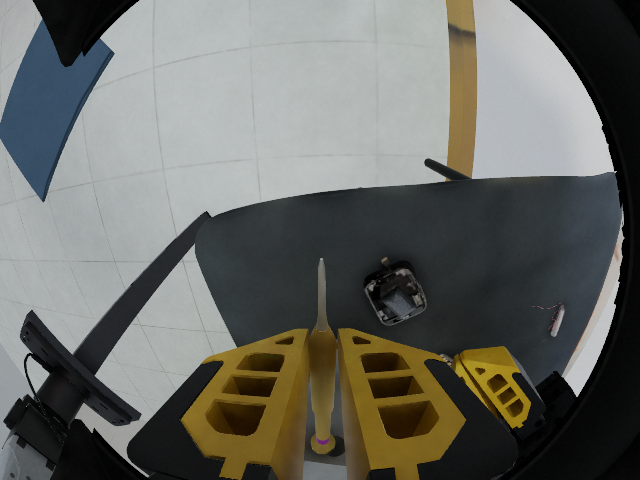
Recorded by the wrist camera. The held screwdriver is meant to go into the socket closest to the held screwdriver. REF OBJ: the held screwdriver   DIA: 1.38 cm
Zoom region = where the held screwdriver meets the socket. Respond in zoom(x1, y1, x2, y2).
zoom(260, 370, 360, 470)
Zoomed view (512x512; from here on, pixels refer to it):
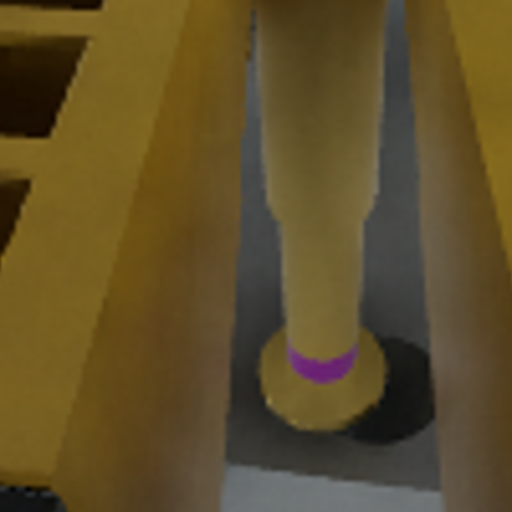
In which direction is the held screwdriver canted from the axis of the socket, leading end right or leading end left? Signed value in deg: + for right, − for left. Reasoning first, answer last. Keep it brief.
Leading end at (322, 380)
50 mm back along its center line: (321, 185)
If it were straight, that would be at (320, 159)
The difference has a component of 2.3 px right
At about 11.6 px/mm, that's 2.3 / 11.6 = 0.2 mm
Its back end leans asin(0.2 / 50) = 0° that way
Answer: 0
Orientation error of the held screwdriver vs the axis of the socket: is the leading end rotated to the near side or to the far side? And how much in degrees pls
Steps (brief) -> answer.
Leading end at (322, 380)
50 mm back along its center line: (321, 185)
If it were straight, that would be at (320, 159)
The difference has a component of 25.8 px to the near side
At about 9.31 px/mm, that's 25.8 / 9.31 = 2.8 mm
Its back end leans asin(2.8 / 50) = 3° that way, so its leading end points to the far side
Answer: far side, 3 deg
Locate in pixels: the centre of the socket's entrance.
(378, 389)
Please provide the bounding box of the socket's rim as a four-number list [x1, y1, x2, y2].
[313, 335, 444, 444]
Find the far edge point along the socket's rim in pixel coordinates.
(379, 335)
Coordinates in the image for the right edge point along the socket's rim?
(444, 388)
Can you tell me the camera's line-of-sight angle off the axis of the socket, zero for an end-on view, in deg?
23 deg
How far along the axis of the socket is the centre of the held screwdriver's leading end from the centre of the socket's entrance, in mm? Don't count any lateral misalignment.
3.5 mm
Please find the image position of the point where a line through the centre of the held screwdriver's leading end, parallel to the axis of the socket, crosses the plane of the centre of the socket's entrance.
(322, 391)
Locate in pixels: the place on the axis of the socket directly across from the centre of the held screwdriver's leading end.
(379, 377)
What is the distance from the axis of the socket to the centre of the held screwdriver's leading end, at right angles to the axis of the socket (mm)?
6.4 mm
